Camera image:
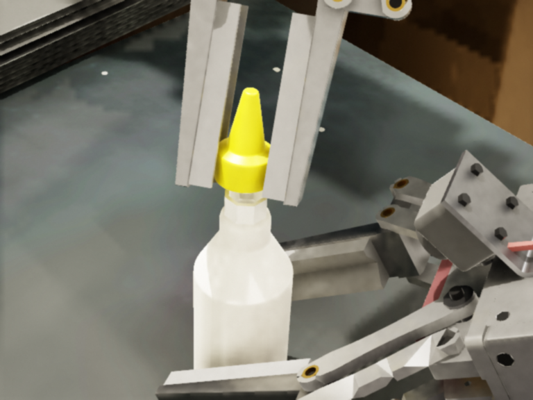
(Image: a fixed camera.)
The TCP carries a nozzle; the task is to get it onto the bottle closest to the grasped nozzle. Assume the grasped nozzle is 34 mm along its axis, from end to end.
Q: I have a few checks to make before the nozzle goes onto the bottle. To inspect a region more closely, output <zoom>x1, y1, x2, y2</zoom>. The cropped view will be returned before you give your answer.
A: <zoom>170, 50, 330, 210</zoom>
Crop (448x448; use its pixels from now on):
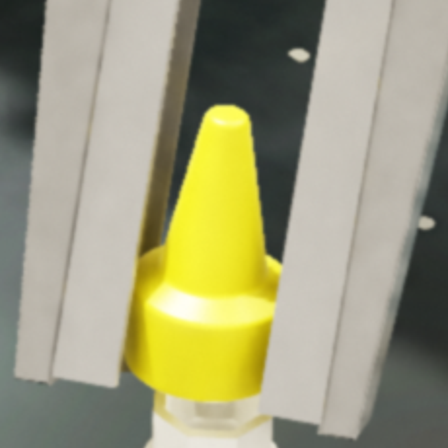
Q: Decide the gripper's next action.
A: Tilt the nozzle's back end 3° left and 7° to the near side, pivoting on its leading end. Shift the nozzle 1.3 mm right and 2.8 mm to the near side. Then slide it straight on.
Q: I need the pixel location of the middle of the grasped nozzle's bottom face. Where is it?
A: (205, 359)
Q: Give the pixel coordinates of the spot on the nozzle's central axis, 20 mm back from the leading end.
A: (217, 217)
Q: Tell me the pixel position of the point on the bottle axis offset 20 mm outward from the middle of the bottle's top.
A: (218, 268)
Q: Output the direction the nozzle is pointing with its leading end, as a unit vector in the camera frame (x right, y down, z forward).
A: [-0.09, 0.83, 0.55]
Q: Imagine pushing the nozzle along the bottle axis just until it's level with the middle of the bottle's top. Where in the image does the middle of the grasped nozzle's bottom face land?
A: (204, 383)
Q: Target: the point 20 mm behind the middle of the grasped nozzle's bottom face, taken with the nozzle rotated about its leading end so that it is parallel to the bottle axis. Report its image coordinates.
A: (209, 228)
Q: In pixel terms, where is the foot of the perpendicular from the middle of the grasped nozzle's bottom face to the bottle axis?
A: (215, 374)
